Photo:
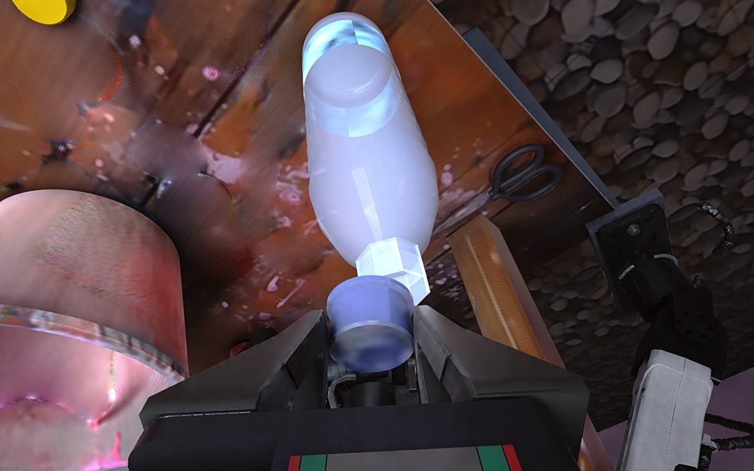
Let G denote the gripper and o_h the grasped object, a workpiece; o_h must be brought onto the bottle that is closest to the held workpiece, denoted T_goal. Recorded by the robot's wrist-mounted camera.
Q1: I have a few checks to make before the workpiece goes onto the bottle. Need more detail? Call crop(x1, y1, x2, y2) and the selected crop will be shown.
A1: crop(260, 250, 450, 440)
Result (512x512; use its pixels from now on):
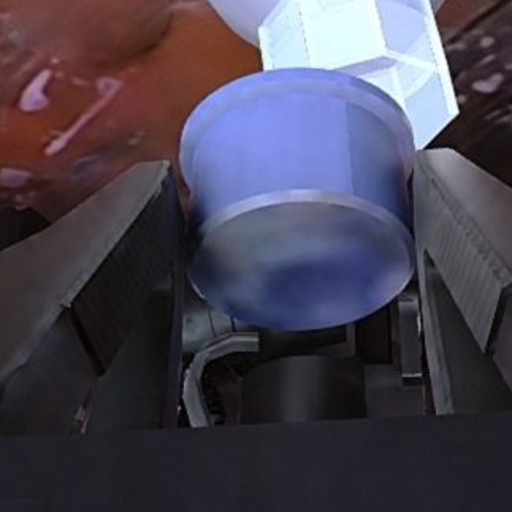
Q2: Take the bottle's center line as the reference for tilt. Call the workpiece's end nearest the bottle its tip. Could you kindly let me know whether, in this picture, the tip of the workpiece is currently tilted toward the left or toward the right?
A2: The tip is tilted toward the right.
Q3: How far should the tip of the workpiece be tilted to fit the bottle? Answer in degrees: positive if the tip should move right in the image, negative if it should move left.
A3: -5.4°
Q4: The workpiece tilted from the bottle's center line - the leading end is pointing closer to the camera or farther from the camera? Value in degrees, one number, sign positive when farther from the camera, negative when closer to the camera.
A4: 4.7
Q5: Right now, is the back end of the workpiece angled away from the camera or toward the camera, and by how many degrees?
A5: Toward the camera, 4.7 degrees
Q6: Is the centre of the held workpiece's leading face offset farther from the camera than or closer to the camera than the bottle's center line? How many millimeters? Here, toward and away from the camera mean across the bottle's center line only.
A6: 1 mm farther
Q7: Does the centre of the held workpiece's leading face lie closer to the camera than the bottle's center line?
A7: no
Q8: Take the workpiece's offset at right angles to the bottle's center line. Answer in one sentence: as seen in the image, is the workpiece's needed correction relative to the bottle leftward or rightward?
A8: Its needed correction is rightward.
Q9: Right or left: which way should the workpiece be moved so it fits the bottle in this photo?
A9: right
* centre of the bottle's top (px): (365, 113)
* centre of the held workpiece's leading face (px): (297, 149)
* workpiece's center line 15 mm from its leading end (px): (300, 237)
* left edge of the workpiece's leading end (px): (182, 162)
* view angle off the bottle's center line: 53.0 degrees
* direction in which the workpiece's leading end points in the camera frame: [-0.03, -0.65, 0.76]
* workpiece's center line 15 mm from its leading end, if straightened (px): (312, 241)
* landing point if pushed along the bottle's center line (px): (295, 133)
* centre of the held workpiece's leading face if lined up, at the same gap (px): (369, 129)
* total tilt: 7.2 degrees
